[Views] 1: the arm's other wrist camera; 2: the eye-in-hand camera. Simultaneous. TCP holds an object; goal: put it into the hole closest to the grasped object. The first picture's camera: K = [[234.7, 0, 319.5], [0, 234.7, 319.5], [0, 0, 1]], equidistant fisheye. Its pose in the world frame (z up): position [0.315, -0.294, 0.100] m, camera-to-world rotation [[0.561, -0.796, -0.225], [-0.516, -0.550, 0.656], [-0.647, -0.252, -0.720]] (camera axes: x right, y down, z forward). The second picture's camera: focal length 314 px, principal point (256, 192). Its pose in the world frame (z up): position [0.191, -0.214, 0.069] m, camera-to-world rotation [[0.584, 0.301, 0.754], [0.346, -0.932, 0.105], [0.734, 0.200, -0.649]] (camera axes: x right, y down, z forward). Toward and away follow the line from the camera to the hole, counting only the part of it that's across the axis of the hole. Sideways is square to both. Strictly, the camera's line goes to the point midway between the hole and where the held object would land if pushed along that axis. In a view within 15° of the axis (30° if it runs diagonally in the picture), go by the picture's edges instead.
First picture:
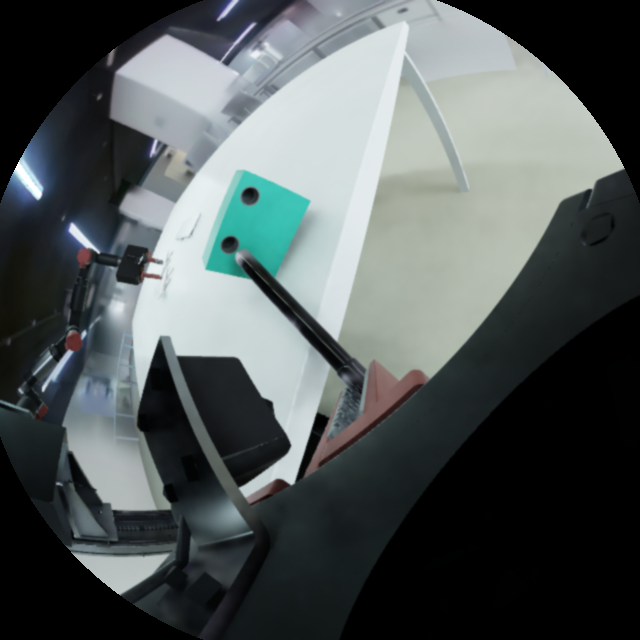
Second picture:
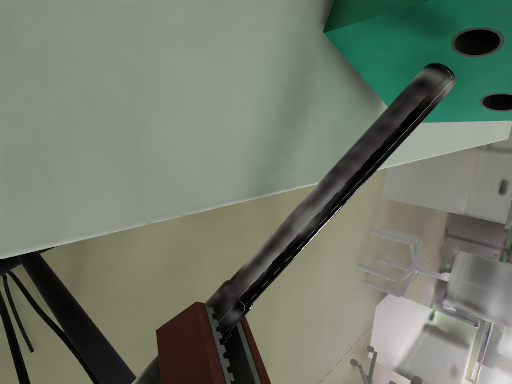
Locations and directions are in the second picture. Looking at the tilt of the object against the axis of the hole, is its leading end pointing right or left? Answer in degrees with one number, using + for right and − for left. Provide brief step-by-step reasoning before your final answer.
Leading end at (442, 73)
50 mm back along its center line: (333, 191)
If it were straight, that would be at (394, 223)
The difference has a component of 68.5 px left
At about 3.36 px/mm, that's 68.5 / 3.36 = 20.4 mm
Its tail end leans asin(20.4 / 50) = 24° that way, so its leading end points right
=> 24
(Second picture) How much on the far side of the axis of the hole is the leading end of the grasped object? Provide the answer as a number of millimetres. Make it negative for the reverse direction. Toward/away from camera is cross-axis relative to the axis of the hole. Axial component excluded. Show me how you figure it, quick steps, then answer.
The second picture: leading end at (442, 73), hole at (476, 42)
The first picture: leading end at (240, 254), hole at (229, 244)
Let g be the gap along the axis, d the offset away from the second picture's camera, and s the offset to the right in the second picture
s ≈ -6.4 mm
In the second picture it looks 8.7 mm out along the axis: 0.8 g + 0.6 d + 0.02 s = 8.7
In the first picture it looks 2.1 mm across the axis (right is positive): 0.98 d - 0.21 s = 2.1
Solving: g = 10.5 mm, d = 0.8 mm
=> 0.8
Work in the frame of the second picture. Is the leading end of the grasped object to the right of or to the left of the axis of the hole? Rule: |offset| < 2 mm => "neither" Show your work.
Leading end at (442, 73), hole at (476, 42)
Gap along the axis ≈ 10.6 mm
Pushed straight in, it lands at (452, 43)
Its miss has a component of 23.8 px left
Scale that way ≈ 3.7 px/mm
Offset = 23.8 / 3.7 = 6.4 mm
=> Left
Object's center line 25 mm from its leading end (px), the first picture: (261, 277)
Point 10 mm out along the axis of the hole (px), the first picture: (233, 249)
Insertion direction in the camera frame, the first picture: [-0.52, -0.55, 0.66]
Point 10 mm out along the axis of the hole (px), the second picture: (467, 72)
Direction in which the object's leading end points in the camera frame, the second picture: [0.66, -0.74, -0.09]
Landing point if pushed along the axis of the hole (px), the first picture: (236, 249)
